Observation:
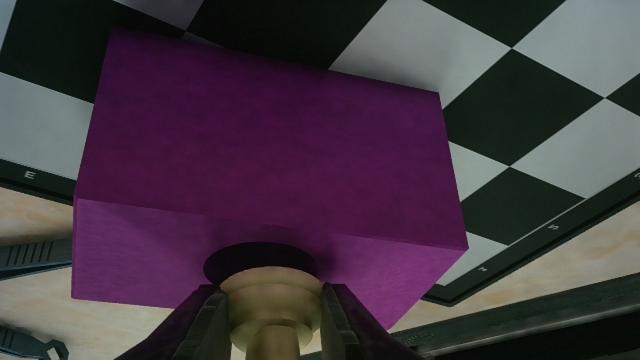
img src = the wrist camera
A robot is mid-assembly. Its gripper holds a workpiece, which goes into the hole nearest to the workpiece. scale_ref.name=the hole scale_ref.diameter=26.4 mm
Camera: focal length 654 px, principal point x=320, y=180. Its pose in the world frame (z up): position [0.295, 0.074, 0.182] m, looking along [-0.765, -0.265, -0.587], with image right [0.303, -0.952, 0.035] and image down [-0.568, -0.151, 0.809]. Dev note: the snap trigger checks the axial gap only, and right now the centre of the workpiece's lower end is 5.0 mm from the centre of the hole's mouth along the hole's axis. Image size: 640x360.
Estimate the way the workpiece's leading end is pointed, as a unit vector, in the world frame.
[-0.05, 0.00, -1.00]
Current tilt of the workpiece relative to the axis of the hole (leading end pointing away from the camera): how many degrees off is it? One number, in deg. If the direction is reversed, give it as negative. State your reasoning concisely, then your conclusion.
If it were straight, the workpiece would be seen about 64° from end-on
It's seen about 61° from end-on
Its tail end leans 64 - 61 = 3° toward the camera, so its leading end points away from the camera
Answer: 3
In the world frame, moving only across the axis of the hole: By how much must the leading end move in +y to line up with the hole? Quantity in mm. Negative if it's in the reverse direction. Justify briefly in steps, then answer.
Move right ≈ -2.4 mm, along [0.23, -0.97, 0.00]
Move away from the camera ≈ -1.6 mm, along [-0.97, -0.23, 0.00]
y: -2.4 × -0.97 + -1.6 × -0.23 = 2.7 mm
Answer: 2.7
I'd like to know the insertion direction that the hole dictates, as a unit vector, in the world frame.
[0.00, 0.00, -1.00]
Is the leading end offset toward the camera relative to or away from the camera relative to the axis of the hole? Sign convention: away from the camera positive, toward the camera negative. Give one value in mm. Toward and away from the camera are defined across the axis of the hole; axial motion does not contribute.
1.6
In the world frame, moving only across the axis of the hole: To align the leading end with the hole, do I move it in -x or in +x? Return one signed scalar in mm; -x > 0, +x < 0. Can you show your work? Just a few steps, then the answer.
Move right ≈ -2.4 mm, along [0.23, -0.97, 0.00]
Move away from the camera ≈ -1.6 mm, along [-0.97, -0.23, 0.00]
x: -2.4 × 0.23 + -1.6 × -0.97 = 1.0 mm
Answer: -1.0
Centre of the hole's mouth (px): x=261, y=270
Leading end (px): x=271, y=293
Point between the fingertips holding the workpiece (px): x=270, y=280
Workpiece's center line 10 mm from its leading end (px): x=271, y=334
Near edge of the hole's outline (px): x=261, y=241
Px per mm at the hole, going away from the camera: 2.1
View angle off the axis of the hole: 62°
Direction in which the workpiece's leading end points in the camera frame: [-0.05, -0.78, 0.62]
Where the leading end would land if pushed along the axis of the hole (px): x=271, y=274
